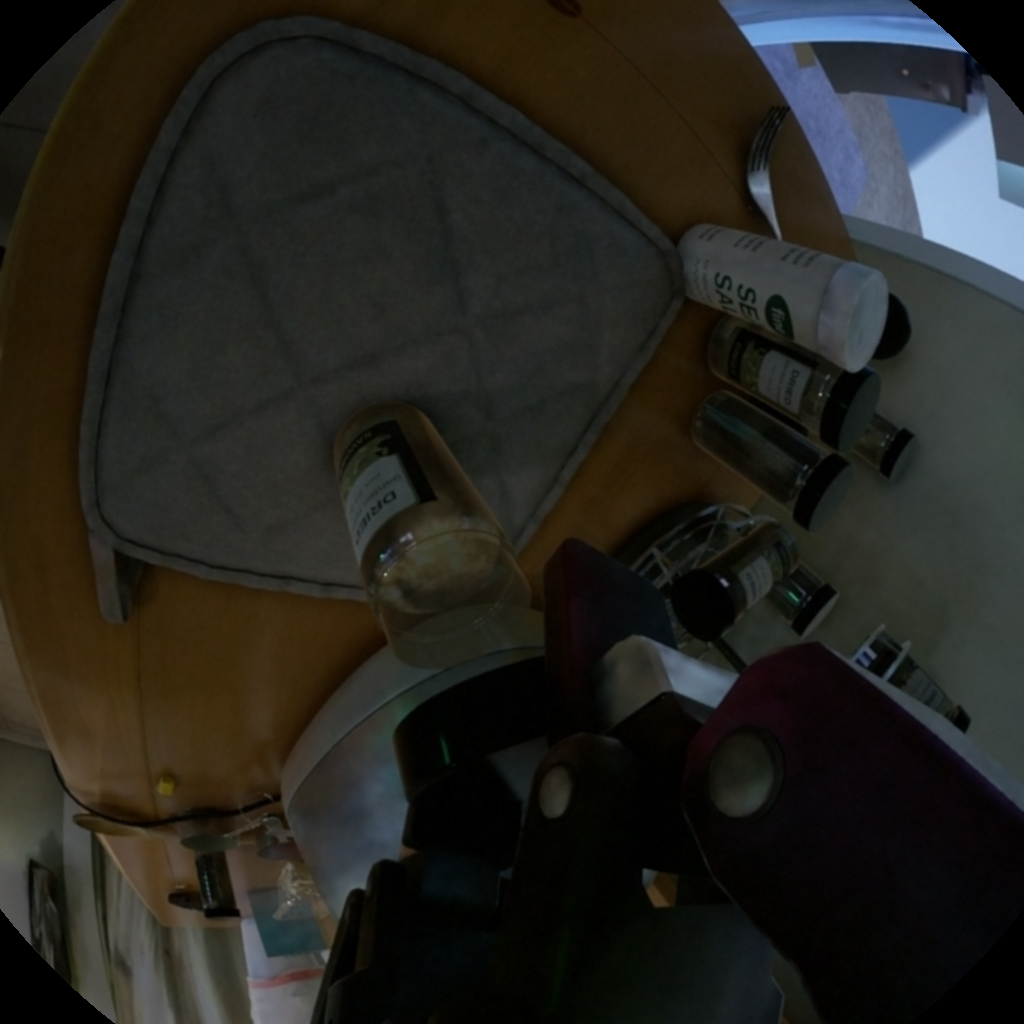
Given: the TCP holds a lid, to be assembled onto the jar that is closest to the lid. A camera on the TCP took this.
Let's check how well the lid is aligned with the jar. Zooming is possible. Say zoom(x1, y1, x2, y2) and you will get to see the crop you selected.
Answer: zoom(330, 400, 810, 880)
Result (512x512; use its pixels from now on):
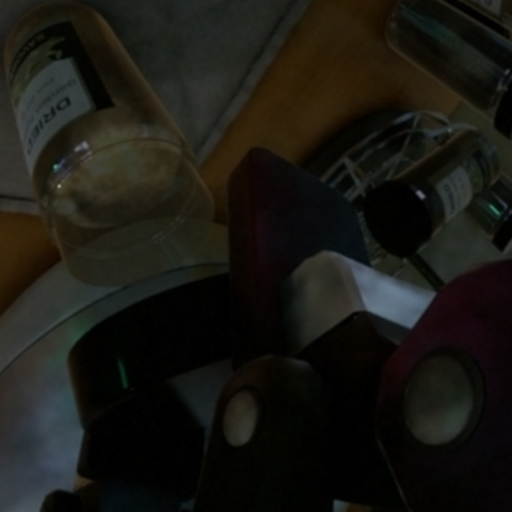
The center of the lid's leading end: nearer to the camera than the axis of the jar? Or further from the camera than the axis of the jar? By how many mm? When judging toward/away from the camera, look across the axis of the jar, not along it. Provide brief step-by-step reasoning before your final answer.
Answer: Leading end at (198, 338), jar at (141, 237)
Gap along the axis ≈ 31.2 mm
Pushed straight on, it lands at (131, 209)
Its miss has a component of 30.2 px nearer to the camera
Scale that way ≈ 2.93 px/mm
Offset = 30.2 / 2.93 = 10.3 mm
Answer: 10.3 mm nearer
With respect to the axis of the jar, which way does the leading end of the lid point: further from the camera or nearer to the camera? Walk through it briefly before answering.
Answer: If it were straight, the lid would be seen about 68° from end-on
It's seen about 70° from end-on
Its tail end leans 70 - 68 = 2° further from the camera, so its leading end points nearer to the camera
Answer: nearer
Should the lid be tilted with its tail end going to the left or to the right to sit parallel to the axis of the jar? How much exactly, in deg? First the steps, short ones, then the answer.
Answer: Leading end at (198, 338)
10 mm back along its center line: (219, 393)
If it were straight, that would be at (227, 389)
The difference has a component of 9.3 px to the left
At about 6.49 px/mm, that's 9.3 / 6.49 = 1.4 mm
Its tail end leans asin(1.4 / 10) = 8° that way, so its leading end points to the right
Answer: 8° right
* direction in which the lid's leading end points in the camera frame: [-0.30, -0.65, 0.70]
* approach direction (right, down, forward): [-0.43, -0.56, 0.71]
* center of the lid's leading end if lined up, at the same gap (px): (205, 358)
